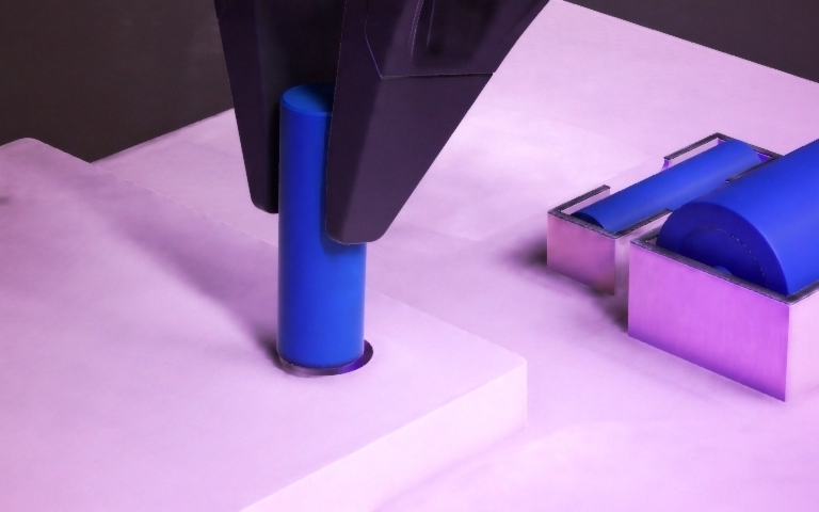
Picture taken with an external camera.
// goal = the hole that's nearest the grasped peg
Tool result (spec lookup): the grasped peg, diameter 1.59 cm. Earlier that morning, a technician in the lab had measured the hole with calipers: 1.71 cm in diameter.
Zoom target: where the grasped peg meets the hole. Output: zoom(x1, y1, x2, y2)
zoom(110, 20, 590, 500)
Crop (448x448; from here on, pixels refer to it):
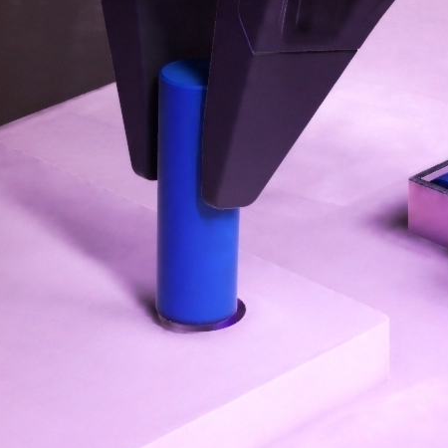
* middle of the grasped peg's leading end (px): (196, 309)
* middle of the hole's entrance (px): (201, 310)
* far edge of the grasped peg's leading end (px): (195, 292)
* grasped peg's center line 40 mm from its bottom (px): (200, 119)
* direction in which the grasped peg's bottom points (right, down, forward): [-0.03, 0.91, 0.40]
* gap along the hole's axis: 2 mm
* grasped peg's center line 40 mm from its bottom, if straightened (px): (189, 122)
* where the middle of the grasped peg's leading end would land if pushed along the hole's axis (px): (196, 317)

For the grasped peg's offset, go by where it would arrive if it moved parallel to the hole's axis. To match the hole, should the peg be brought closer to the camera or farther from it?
Farther

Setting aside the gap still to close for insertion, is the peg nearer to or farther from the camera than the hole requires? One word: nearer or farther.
nearer

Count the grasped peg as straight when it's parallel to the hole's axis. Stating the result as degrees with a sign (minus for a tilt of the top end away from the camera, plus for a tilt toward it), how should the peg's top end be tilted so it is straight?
+2.4°

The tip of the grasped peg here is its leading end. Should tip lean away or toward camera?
away
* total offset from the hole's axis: 3 mm
